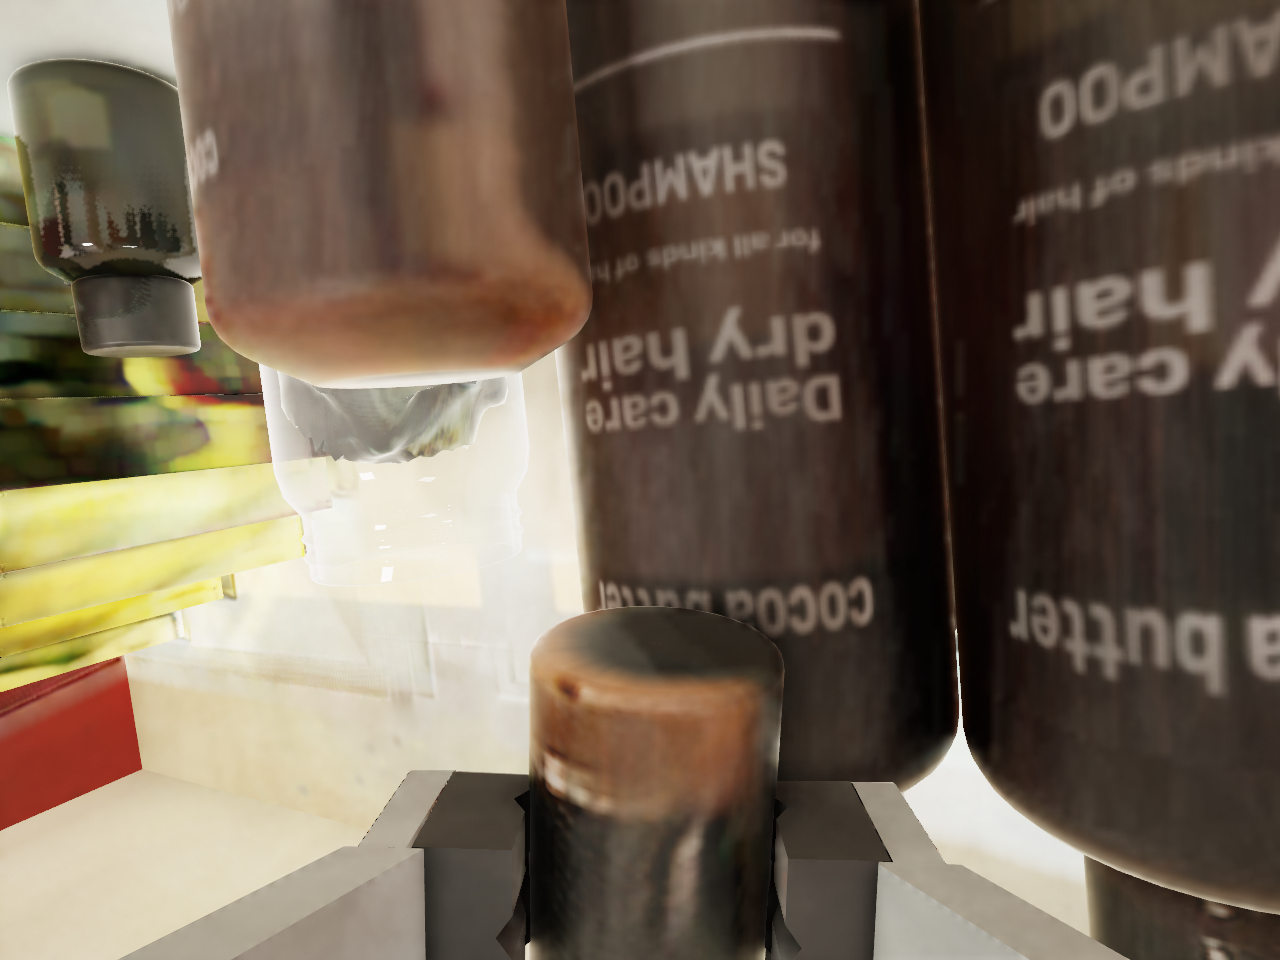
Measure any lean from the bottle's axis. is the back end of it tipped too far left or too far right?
left

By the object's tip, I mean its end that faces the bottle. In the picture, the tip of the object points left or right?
right

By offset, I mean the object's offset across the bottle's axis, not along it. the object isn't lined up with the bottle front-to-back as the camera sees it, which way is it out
forward, toward the camera

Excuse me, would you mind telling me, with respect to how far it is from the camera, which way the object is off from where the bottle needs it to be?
Too near the camera

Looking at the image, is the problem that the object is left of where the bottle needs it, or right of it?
It's right of it.

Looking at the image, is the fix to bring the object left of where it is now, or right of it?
The fix is to bring it left.

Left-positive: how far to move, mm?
22.9 mm

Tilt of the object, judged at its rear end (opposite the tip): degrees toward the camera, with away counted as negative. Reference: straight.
-5°
